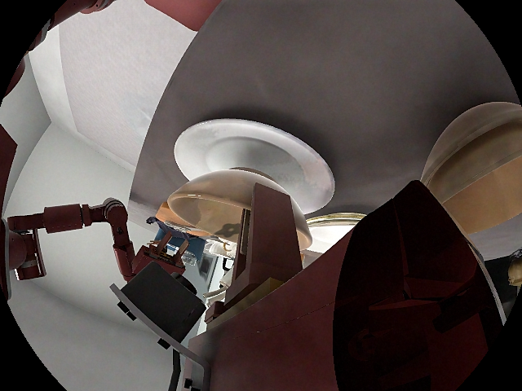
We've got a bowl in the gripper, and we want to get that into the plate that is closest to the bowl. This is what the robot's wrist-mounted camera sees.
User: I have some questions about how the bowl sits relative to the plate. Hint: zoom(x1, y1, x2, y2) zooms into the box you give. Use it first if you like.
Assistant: zoom(80, 10, 400, 330)
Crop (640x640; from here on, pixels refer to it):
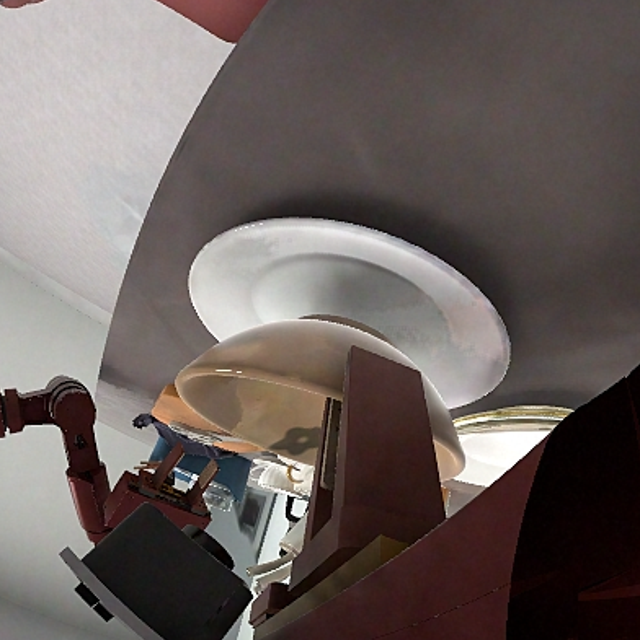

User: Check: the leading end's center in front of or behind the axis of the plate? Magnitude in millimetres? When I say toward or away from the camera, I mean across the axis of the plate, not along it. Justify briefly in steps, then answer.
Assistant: Leading end at x=342, y=349, plate at x=340, y=347
Gap along the axis ≈ 8.5 mm
Pushed straight in, it lands at x=347, y=335
Its miss has a component of 13.7 px toward the viewer
Scale that way ≈ 0.92 px/mm
Offset = 13.7 / 0.92 = 14.9 mm
So: In front, 14.9 mm

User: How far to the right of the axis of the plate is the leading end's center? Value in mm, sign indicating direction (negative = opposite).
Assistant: 1.6
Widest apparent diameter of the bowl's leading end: 119 px
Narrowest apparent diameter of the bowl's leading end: 55 px
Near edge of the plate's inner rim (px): x=373, y=239
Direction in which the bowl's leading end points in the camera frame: [0.24, -0.87, 0.42]
